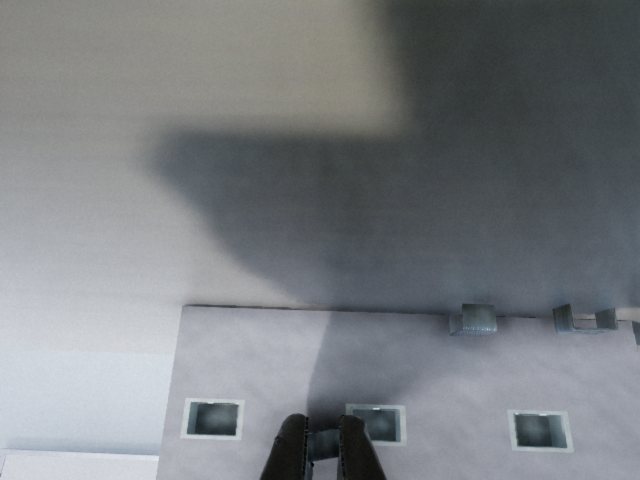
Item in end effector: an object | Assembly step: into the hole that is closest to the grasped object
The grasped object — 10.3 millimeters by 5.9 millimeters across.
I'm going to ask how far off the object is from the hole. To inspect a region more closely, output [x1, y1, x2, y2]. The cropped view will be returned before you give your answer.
[220, 250, 450, 480]
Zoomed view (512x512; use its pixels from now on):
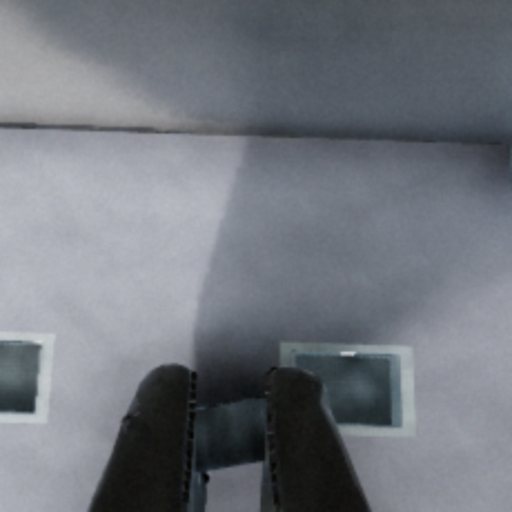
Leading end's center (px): (229, 433)
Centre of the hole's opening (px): (346, 388)
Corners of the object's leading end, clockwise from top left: (176, 411), (273, 394), (283, 455), (185, 473)
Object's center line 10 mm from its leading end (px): (231, 437)
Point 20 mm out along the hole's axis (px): (373, 390)
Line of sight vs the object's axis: 2.3 degrees
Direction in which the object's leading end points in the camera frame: [-0.01, 0.38, 0.92]
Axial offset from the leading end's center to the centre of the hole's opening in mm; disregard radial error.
Hard to tell when looking along the axis: probably 0 to 3 mm. A side view would settle it.
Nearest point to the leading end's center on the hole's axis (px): (347, 388)
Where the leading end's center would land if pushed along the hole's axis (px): (229, 433)
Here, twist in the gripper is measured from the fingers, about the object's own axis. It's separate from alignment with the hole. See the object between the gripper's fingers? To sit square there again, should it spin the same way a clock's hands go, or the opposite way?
It should spin the same way as a clock's hands, by 10.8°.
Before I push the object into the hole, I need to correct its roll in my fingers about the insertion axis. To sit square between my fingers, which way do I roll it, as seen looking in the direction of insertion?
Clockwise
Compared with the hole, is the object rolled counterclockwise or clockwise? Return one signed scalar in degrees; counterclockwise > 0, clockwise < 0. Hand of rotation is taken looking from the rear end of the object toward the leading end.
11.3
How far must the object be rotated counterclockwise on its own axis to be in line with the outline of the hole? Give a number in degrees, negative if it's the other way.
-11.3
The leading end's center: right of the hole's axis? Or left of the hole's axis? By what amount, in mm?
Left, 12.4 mm
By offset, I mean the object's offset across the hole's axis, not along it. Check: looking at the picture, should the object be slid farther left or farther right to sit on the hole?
Farther right
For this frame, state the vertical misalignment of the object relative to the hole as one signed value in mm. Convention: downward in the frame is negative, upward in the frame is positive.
-4.3 mm
